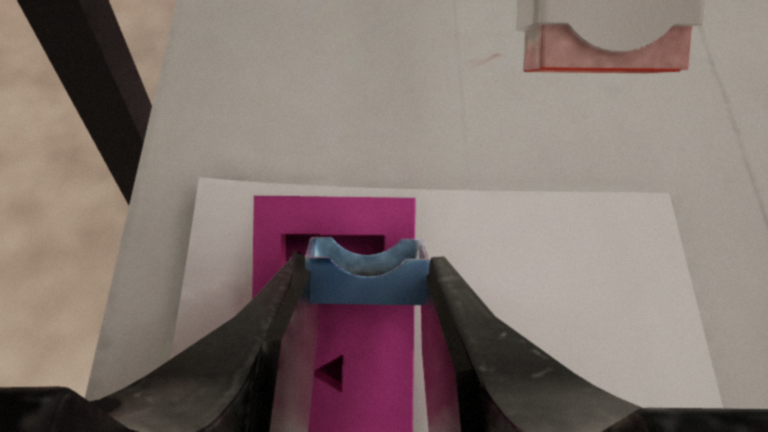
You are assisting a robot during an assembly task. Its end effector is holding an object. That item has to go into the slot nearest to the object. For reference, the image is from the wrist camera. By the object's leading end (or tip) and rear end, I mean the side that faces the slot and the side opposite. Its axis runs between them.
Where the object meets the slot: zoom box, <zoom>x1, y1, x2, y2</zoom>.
<zoom>250, 80, 550, 380</zoom>
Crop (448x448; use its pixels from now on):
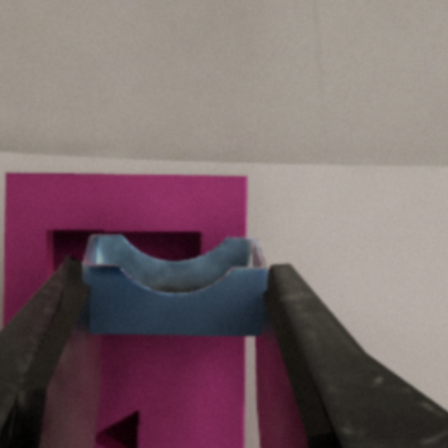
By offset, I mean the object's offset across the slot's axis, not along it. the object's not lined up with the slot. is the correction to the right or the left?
to the left
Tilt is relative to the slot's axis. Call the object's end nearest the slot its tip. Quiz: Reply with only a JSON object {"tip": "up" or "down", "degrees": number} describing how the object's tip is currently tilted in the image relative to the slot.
{"tip": "up", "degrees": 14}
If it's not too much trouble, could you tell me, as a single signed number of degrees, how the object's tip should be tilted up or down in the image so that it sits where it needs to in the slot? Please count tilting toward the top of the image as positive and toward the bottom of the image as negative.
-14°
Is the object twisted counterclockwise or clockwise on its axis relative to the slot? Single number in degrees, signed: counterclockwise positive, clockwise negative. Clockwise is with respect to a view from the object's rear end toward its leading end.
-1
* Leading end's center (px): [173, 267]
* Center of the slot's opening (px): [123, 263]
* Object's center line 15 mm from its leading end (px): [174, 301]
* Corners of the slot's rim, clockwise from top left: [46, 229], [202, 231], [201, 297], [45, 295]
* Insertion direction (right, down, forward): [-0.03, 0.02, 1.00]
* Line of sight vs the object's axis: 16°
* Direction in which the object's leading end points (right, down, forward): [-0.04, -0.22, 0.97]
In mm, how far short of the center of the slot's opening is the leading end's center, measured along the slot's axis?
Hard to tell when looking along the axis: about 14 to 32 mm. A side view would settle it.
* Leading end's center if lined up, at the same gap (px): [117, 269]
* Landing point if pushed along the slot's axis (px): [173, 262]
